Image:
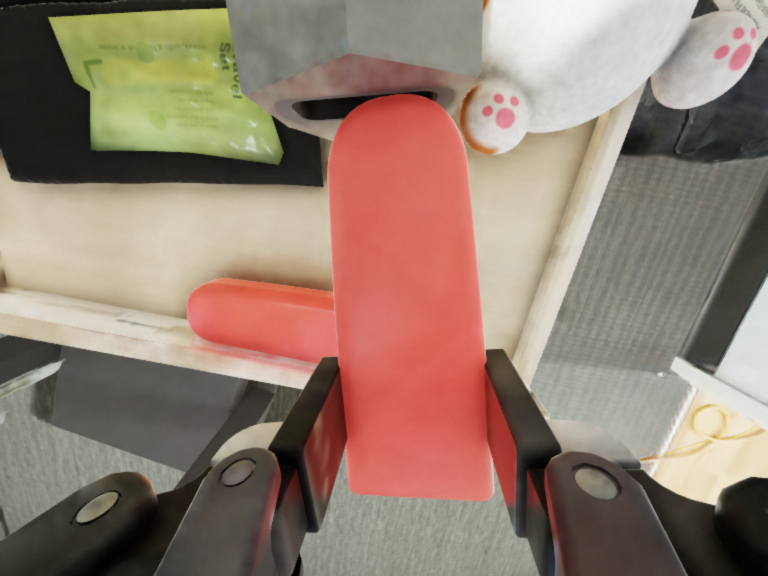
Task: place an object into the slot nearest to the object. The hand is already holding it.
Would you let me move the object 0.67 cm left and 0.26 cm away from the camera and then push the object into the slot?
Not yet. Tilt the object's back end 7° away from the camera, pivoting on its leading end. Turn it 6° clockwise, as seen from its back end. Then make that move, and guide it straight in.
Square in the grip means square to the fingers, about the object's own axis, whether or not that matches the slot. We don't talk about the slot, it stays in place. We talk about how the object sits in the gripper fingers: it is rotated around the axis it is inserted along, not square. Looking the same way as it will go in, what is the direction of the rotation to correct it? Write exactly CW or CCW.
CW
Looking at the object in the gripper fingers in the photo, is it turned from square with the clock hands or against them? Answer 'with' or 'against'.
against
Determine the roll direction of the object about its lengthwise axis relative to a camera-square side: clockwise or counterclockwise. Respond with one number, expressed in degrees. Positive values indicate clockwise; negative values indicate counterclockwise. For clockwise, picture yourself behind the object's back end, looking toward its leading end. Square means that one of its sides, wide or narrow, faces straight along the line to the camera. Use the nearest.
-5
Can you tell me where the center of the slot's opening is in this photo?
x=365, y=107
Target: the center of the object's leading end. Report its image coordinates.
x=391, y=104
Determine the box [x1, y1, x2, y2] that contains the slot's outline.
[292, 91, 437, 120]
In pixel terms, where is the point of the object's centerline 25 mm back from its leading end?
x=398, y=205
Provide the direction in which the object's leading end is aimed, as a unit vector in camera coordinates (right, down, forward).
[-0.08, -0.98, -0.15]
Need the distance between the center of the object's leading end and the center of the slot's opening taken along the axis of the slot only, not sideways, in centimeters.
0.05
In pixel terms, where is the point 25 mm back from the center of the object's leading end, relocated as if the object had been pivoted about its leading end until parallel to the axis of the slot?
x=395, y=206
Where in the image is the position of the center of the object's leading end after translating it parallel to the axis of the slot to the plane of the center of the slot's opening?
x=391, y=102
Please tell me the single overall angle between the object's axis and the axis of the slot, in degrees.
7
